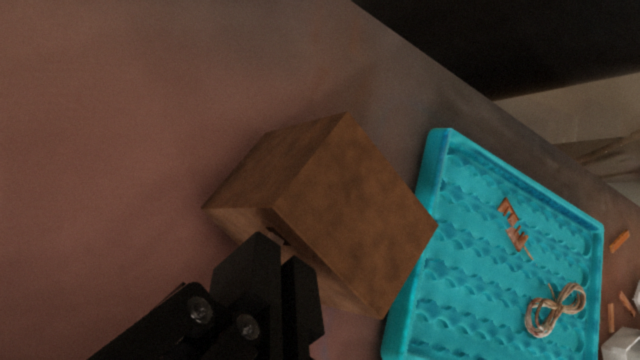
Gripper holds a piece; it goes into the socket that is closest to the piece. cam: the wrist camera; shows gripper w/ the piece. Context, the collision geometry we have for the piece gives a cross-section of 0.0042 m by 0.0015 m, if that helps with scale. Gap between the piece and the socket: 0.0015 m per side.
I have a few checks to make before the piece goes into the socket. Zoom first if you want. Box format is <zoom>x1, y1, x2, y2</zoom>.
<zoom>230, 170, 330, 270</zoom>
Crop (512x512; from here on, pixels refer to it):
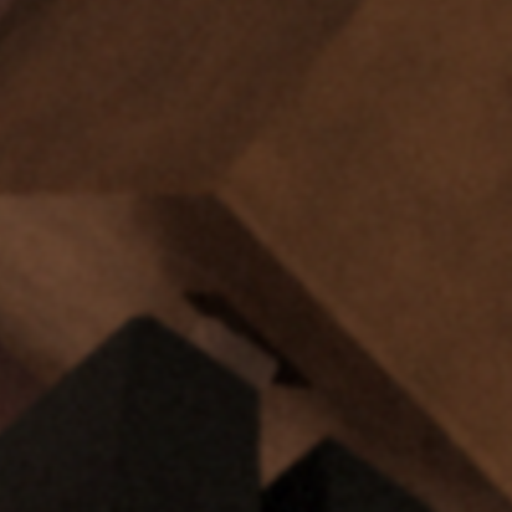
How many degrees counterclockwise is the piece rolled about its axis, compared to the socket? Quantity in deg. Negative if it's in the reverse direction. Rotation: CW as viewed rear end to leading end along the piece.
10
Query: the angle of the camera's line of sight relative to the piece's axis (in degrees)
74
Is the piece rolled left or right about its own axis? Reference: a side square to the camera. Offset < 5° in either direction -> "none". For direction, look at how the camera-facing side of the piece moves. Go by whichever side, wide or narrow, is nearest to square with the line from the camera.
right
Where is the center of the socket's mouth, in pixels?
[246, 340]
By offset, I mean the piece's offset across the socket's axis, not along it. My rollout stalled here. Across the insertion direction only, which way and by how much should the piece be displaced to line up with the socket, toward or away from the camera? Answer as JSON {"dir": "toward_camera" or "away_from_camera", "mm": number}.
{"dir": "away_from_camera", "mm": 3}
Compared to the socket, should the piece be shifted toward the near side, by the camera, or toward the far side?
Toward the far side, 3 mm.
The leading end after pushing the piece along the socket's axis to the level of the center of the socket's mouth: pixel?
[254, 321]
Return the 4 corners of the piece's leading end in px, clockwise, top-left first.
[200, 316], [212, 313], [282, 361], [269, 364]
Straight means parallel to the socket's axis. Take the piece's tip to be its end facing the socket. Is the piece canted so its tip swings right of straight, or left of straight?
Left
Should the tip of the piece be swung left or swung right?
It should be swung right.
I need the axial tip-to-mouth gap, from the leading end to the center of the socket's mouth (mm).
1
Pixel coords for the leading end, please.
[241, 339]
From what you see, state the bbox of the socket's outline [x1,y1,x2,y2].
[176, 290, 316, 389]
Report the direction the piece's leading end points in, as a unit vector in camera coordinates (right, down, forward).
[0.44, -0.80, 0.41]
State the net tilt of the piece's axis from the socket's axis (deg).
8
